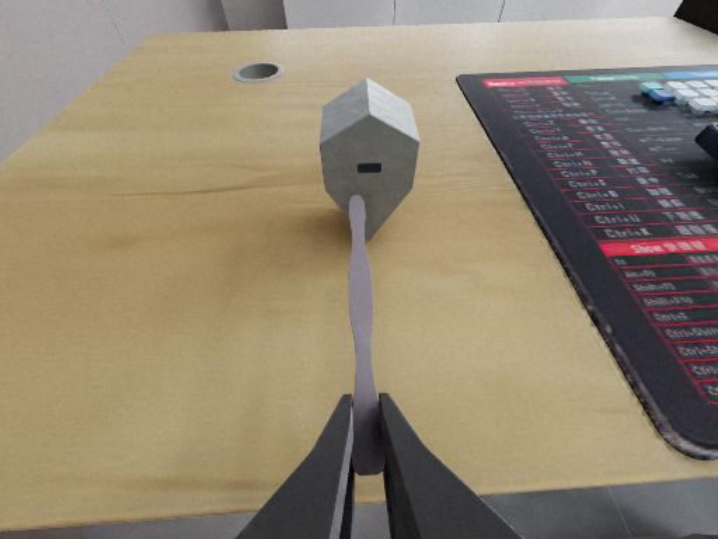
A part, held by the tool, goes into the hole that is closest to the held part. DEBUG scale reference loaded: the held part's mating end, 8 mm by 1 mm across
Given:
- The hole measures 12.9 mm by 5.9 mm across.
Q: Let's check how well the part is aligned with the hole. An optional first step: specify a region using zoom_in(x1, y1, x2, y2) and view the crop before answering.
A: zoom_in(270, 130, 420, 280)
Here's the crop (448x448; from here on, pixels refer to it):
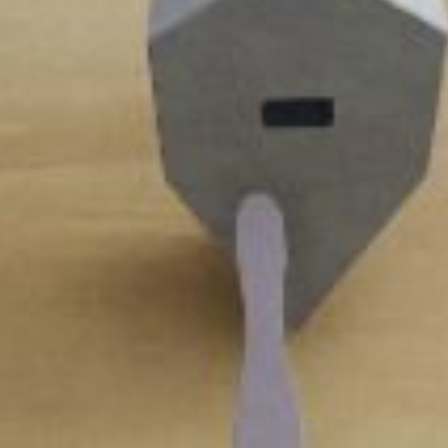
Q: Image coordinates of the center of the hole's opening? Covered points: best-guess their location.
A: x=297, y=113
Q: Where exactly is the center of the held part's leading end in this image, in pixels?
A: x=257, y=194
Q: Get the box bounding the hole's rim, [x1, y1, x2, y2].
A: [261, 97, 334, 128]
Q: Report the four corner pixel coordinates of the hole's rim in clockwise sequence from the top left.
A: x=261, y=99, x=334, y=97, x=333, y=126, x=261, y=128
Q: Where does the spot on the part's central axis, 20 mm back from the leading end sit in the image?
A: x=261, y=277
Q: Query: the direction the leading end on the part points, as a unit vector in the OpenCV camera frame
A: [-0.04, -0.80, 0.60]
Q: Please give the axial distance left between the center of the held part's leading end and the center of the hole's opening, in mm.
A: 16.6
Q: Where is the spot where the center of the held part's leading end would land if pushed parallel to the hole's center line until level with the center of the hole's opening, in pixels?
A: x=255, y=135
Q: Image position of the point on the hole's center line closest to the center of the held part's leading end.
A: x=302, y=172
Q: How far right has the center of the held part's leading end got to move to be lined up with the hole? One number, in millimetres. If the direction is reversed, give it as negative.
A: 7.7
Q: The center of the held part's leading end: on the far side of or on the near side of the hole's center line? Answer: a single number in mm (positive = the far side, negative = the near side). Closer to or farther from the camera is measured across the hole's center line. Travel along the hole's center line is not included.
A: 4.0
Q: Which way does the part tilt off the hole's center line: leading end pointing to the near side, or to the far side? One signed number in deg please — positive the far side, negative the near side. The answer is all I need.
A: -1
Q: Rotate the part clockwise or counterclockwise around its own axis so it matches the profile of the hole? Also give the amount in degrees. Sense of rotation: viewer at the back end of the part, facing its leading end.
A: 1° clockwise
